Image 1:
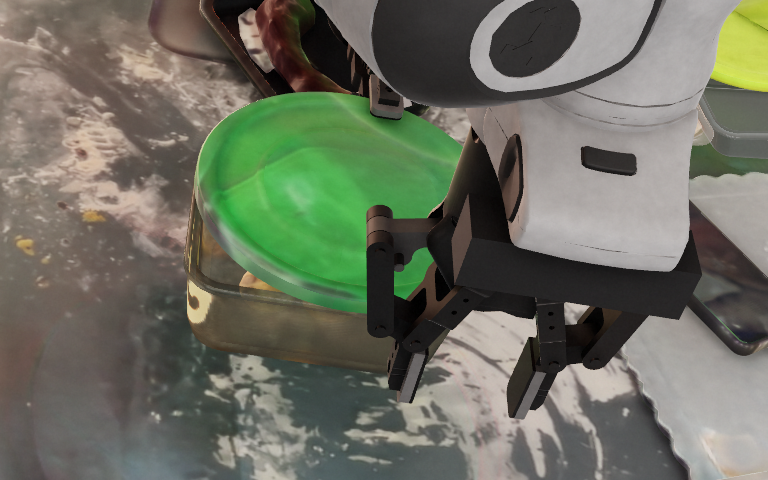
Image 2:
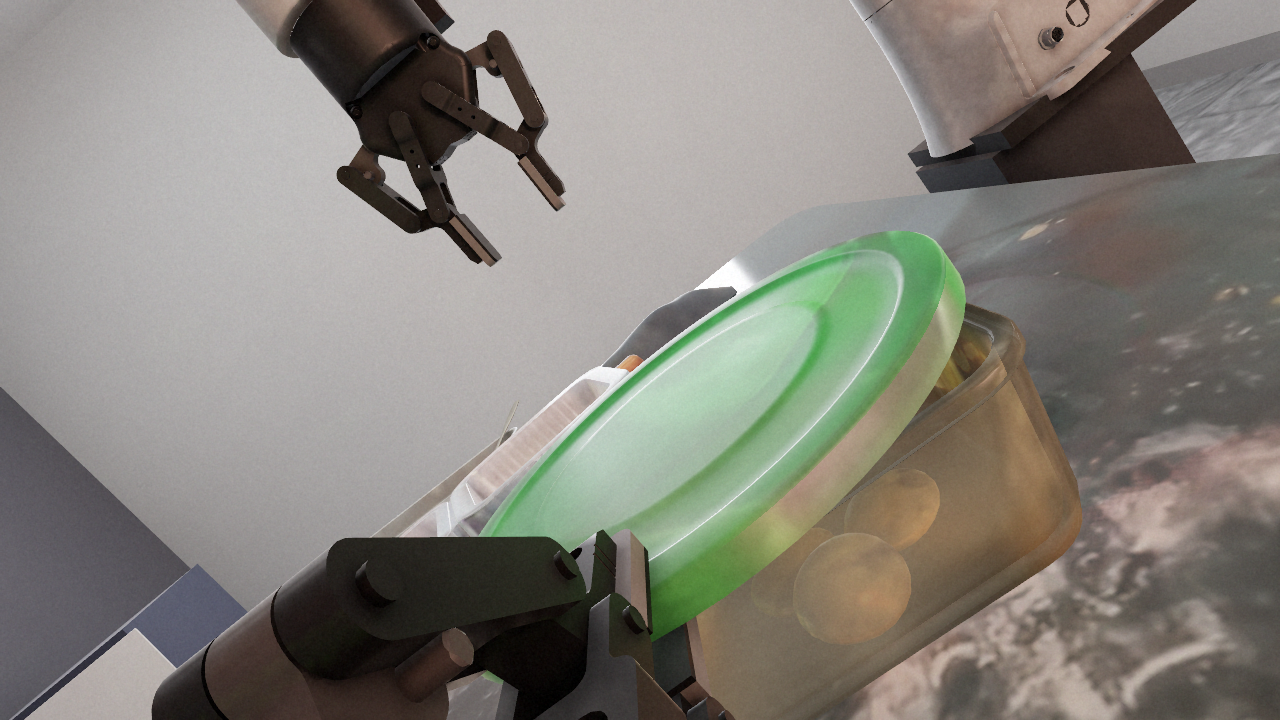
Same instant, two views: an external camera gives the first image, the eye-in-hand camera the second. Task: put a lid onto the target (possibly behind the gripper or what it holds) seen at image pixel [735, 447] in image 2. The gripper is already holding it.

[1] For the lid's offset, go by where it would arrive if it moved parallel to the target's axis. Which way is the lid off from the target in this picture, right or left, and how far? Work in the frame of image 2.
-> Left, 10 mm

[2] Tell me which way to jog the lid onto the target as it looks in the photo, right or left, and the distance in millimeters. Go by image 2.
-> Right, 10 millimeters

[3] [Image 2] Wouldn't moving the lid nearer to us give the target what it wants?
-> No

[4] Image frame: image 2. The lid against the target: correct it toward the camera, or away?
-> away
